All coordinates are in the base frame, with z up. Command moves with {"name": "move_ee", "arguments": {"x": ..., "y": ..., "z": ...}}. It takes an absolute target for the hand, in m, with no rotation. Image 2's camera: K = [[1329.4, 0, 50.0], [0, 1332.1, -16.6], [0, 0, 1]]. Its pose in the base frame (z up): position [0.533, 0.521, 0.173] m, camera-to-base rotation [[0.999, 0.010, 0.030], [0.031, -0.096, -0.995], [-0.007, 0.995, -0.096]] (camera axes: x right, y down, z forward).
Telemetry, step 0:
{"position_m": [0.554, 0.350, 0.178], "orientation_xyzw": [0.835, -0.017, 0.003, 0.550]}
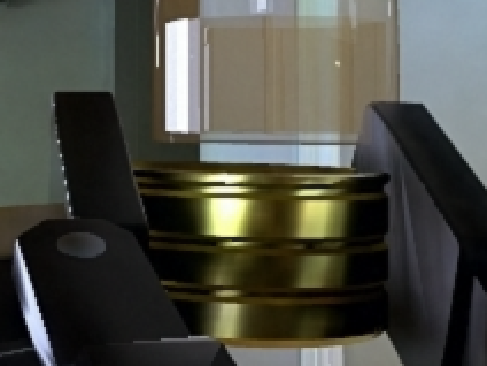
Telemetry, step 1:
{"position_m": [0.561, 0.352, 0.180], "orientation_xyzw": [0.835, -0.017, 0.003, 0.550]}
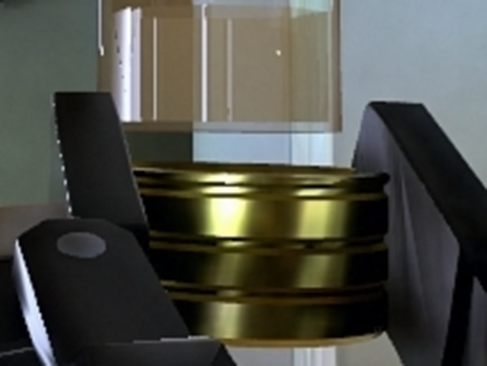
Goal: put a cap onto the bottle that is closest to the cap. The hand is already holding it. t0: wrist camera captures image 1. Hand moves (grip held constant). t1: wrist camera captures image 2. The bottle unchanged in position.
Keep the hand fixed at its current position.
{"name": "move_ee", "arguments": {"x": 0.561, "y": 0.352, "z": 0.180}}

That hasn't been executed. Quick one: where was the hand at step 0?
[0.554, 0.350, 0.178]
